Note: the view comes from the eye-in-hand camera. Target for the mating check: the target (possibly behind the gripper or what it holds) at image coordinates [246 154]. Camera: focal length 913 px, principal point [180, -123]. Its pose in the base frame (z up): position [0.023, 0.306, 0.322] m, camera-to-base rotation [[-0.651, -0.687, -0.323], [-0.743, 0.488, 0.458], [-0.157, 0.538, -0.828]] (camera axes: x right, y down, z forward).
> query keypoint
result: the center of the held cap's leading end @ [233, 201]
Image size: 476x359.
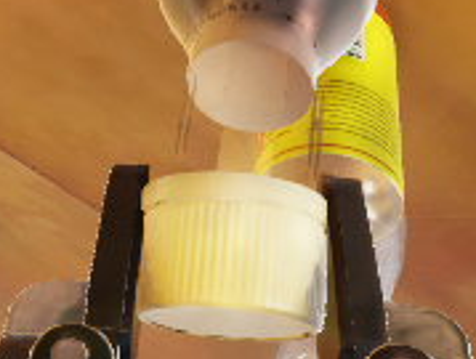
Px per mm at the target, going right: 5.5
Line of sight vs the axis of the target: 49.8°
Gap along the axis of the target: 8 mm
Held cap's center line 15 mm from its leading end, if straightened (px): [223, 277]
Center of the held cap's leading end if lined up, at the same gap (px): [242, 190]
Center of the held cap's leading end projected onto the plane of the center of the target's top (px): [238, 164]

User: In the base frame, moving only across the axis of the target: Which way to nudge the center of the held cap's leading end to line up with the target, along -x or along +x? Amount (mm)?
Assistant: +x, 1 mm

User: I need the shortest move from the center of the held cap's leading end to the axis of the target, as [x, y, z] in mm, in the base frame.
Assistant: [1.4, -3.2, 0.0]

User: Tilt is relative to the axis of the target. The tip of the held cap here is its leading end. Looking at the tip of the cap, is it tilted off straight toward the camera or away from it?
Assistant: Toward

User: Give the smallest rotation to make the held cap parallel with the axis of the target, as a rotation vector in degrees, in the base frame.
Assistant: [12, 19, 0]

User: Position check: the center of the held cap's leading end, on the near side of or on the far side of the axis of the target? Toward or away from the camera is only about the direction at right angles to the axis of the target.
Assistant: Far side

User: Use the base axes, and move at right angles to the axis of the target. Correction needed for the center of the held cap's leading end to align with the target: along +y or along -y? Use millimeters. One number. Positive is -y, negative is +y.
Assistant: +3

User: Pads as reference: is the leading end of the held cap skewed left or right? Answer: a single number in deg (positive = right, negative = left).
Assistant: +0.9
